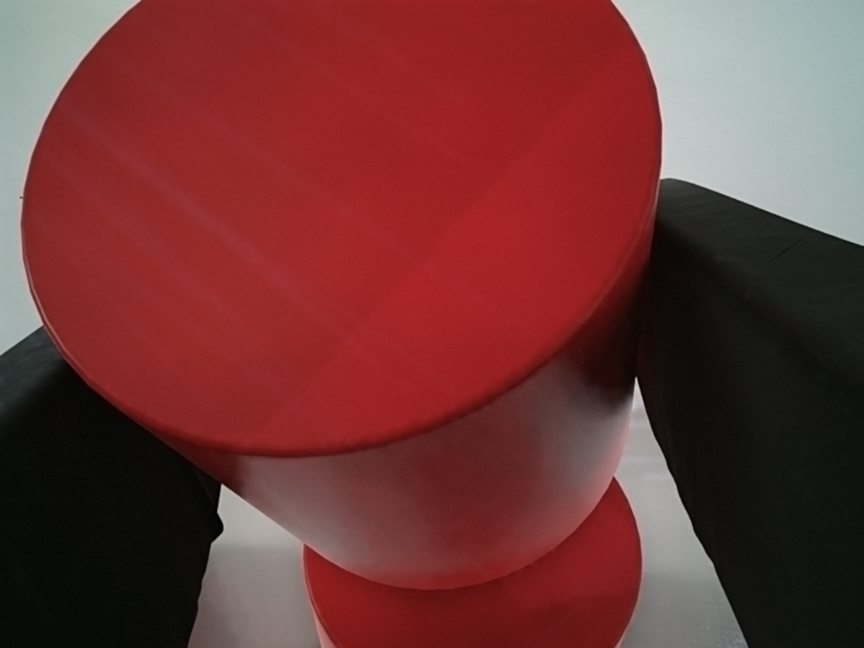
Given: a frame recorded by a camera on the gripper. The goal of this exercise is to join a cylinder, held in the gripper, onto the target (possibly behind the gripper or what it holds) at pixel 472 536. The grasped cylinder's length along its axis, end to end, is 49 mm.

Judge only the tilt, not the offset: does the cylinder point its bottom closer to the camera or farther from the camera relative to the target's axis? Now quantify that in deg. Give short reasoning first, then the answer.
Bottom at (436, 393)
30 mm back along its center line: (383, 271)
If it were straight, that would be at (437, 198)
The difference has a component of 62.5 px closer to the camera
At about 7.63 px/mm, that's 62.5 / 7.63 = 8.2 mm
Its tail end leans asin(8.2 / 30) = 16° that way, so its bottom points farther from the camera
Final answer: Farther, 16 degrees
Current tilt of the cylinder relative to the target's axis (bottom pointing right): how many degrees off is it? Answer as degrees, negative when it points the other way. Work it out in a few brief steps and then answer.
Bottom at (436, 393)
30 mm back along its center line: (383, 271)
If it were straight, that would be at (437, 198)
The difference has a component of 48.8 px left
At about 11.09 px/mm, that's 48.8 / 11.09 = 4.4 mm
Its tail end leans asin(4.4 / 30) = 8° that way, so its bottom points right
Final answer: 8
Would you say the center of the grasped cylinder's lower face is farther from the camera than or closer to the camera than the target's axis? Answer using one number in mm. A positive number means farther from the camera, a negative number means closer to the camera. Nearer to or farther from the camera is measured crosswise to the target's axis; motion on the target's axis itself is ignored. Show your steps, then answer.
Bottom at (436, 393), target at (472, 536)
Gap along the axis ≈ 23.3 mm
Pushed straight on, it lands at (435, 495)
Its miss has a component of 39.6 px farther from the camera
Scale that way ≈ 6.61 px/mm
Offset = 39.6 / 6.61 = 6.0 mm
Final answer: 6.0
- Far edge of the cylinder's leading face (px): (437, 230)
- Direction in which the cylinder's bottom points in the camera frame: [0.16, 0.43, 0.89]
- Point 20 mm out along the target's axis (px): (478, 454)
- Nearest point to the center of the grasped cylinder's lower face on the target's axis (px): (479, 438)
